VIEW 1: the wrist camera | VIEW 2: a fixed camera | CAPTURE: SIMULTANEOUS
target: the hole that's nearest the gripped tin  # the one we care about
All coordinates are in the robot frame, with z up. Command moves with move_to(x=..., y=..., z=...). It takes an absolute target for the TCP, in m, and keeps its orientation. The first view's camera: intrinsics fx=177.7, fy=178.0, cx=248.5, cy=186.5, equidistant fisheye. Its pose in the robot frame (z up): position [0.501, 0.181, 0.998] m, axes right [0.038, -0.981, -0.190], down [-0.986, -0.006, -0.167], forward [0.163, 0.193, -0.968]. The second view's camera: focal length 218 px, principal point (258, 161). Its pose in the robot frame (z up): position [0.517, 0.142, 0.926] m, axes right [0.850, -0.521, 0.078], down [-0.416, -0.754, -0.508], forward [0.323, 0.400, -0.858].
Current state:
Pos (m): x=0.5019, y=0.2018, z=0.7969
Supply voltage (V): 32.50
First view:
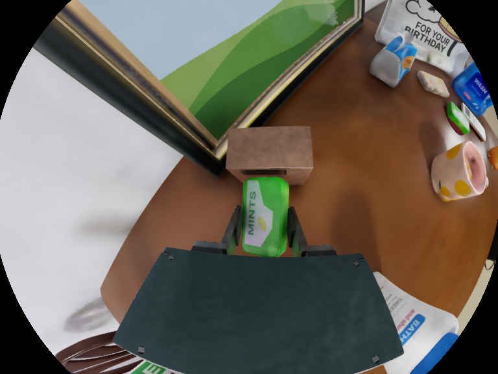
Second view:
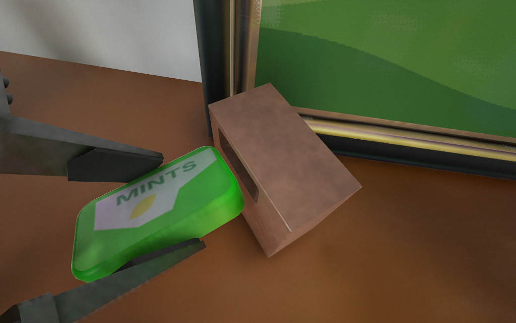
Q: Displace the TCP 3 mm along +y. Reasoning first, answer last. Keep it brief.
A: Now at x=0.5019, y=0.2018, z=0.7969
Move by x=0.0000, y=0.0030, z=0.0000
x: 0.5019 + 0.0000 = 0.5019
y: 0.2018 + 0.0030 = 0.2048
z: 0.7969 + 0.0000 = 0.7969
So: move_to(x=0.5019, y=0.2048, z=0.7969)
